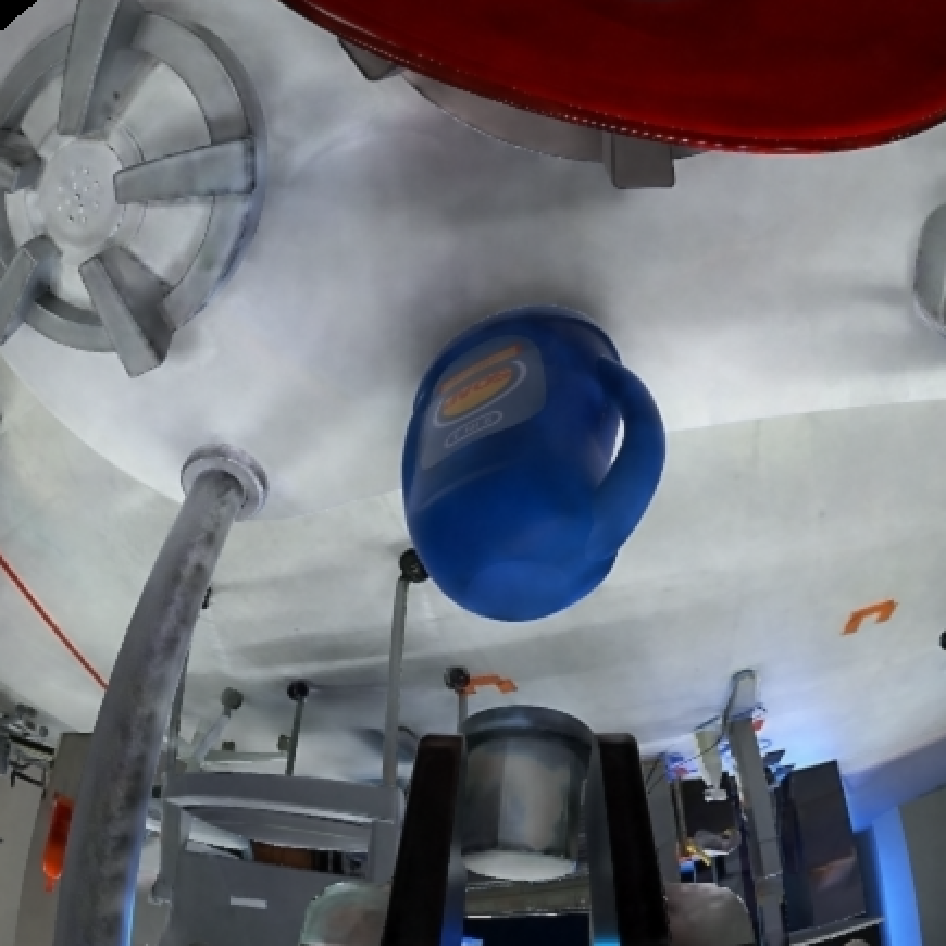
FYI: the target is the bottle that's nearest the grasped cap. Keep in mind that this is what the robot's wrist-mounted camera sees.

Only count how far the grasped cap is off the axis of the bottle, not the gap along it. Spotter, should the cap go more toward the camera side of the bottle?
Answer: No
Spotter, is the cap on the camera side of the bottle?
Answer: Yes
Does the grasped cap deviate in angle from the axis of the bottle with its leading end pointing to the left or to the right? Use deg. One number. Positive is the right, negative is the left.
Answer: 5.1
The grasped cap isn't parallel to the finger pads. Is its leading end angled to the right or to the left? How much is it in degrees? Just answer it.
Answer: 3.6 degrees right
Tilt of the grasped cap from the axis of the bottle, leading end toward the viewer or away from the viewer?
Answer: Away
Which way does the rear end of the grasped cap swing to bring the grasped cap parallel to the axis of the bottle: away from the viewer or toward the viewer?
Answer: Away
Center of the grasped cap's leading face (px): (525, 742)
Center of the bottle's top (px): (519, 593)
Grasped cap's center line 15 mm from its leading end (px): (520, 818)
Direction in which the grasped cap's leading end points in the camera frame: [0.09, -0.68, 0.73]
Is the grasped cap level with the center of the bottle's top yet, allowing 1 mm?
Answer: No
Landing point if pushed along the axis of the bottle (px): (519, 588)
